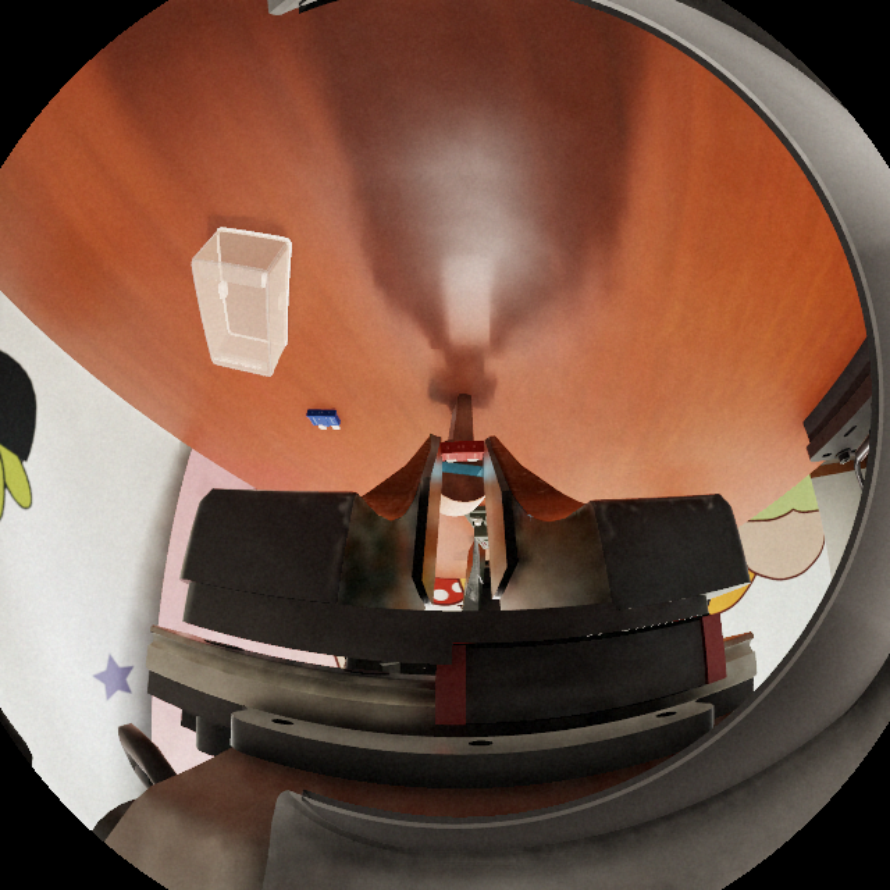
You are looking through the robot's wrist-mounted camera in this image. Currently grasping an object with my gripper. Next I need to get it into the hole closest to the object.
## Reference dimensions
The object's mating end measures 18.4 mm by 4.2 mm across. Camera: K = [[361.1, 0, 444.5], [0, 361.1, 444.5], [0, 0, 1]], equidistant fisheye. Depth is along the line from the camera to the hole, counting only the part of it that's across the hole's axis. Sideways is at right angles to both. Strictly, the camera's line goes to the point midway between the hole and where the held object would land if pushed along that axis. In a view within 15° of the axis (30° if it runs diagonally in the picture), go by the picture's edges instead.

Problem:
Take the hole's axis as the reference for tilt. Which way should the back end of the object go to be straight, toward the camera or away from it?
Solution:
Away from the camera, by 13°.
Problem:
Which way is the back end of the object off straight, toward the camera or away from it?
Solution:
Toward the camera, by 13°.
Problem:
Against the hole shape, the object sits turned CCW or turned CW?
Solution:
CCW
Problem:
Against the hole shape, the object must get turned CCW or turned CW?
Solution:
CW
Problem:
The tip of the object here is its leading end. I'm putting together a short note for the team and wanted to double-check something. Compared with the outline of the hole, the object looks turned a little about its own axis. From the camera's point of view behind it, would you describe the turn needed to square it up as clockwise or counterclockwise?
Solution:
Clockwise
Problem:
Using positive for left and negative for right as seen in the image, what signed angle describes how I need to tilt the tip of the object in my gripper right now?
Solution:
9°
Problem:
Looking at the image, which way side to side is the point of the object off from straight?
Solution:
Right
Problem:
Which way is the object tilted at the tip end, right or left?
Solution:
Right
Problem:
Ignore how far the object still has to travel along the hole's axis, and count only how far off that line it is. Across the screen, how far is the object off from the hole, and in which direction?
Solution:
2 mm to the left
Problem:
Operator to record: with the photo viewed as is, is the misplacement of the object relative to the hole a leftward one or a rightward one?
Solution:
Leftward
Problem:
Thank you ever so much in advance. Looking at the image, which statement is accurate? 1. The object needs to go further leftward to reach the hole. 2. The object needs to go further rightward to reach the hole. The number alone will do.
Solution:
2
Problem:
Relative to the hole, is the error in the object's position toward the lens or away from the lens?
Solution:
Away from the lens
